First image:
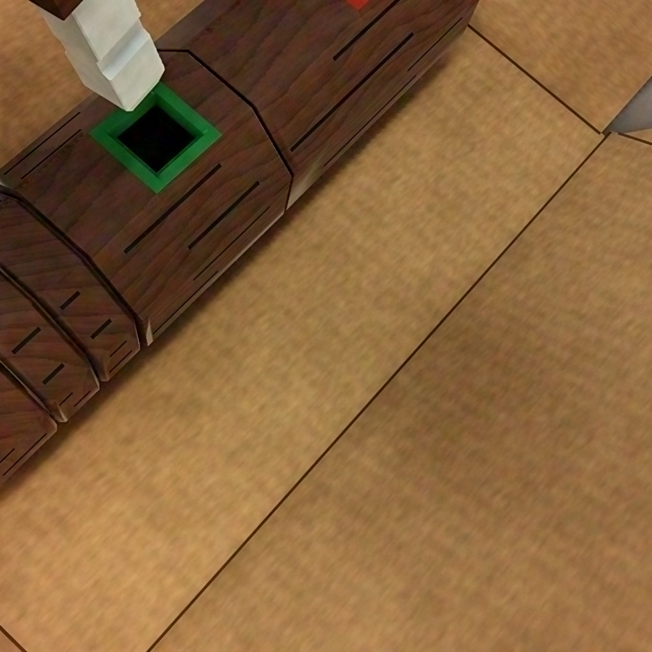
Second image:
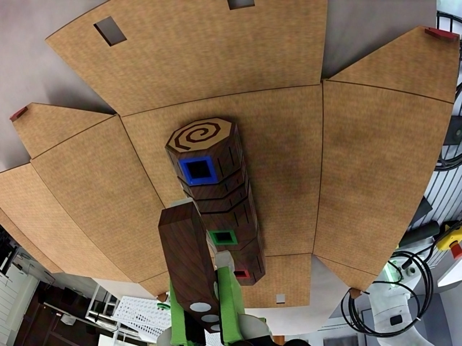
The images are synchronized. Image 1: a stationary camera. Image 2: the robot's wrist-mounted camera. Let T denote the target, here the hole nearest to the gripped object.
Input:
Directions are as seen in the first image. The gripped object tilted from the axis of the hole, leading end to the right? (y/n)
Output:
yes
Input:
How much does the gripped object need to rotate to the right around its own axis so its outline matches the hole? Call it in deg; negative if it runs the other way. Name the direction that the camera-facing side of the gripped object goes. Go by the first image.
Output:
-5
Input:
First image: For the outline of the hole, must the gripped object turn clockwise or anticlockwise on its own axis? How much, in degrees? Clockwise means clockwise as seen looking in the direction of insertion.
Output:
5 deg clockwise
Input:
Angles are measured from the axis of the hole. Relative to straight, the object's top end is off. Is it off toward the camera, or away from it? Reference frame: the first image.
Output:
away
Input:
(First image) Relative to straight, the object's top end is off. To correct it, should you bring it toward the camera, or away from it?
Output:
toward
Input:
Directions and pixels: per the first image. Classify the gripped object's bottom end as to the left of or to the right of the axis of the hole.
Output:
left
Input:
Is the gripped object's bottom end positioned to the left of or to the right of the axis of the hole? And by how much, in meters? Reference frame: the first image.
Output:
0.0044 m left
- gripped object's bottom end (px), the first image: (129, 87)
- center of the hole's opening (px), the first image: (155, 134)
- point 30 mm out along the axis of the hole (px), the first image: (149, 53)
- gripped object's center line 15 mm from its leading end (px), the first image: (104, 38)
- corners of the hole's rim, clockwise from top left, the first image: (110, 133), (155, 95), (200, 135), (156, 173)
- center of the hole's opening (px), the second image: (223, 237)
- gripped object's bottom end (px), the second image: (223, 254)
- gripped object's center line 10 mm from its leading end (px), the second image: (224, 264)
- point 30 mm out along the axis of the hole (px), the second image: (218, 269)
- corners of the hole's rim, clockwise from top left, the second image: (213, 233), (229, 232), (233, 242), (217, 242)
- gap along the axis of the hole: 0.0183 m
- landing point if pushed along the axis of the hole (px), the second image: (226, 235)
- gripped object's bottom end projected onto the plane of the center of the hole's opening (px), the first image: (135, 133)
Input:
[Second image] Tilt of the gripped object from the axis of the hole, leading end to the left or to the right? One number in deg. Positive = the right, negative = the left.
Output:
-9
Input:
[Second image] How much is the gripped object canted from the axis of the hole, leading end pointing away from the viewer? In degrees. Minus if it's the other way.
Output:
11
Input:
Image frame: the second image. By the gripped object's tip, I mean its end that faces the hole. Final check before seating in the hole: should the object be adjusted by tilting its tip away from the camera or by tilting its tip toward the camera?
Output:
It should be adjusted by tilting its tip 11° toward the camera.
